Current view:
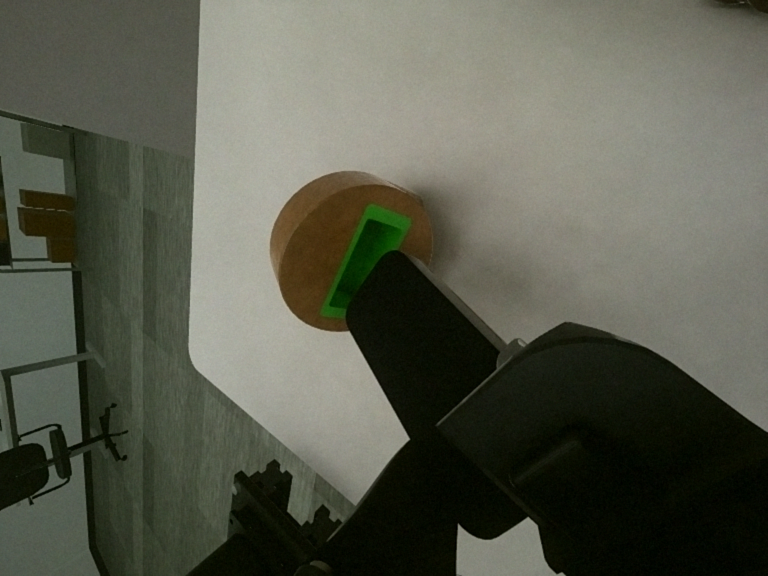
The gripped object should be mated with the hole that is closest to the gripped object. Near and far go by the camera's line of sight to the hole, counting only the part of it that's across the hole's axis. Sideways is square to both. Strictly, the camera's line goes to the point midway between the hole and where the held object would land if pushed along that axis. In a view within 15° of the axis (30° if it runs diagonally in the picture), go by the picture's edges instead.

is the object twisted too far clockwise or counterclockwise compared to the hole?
clockwise

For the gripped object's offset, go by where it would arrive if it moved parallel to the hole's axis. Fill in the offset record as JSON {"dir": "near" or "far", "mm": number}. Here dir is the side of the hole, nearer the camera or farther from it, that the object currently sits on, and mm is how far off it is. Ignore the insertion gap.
{"dir": "far", "mm": 5}

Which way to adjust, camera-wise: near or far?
Near.

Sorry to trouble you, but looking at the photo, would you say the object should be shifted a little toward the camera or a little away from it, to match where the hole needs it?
toward

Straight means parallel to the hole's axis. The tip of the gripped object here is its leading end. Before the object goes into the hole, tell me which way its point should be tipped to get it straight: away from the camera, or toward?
Away

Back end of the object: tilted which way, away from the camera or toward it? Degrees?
Away from the camera, 6°

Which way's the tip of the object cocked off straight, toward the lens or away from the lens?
Toward
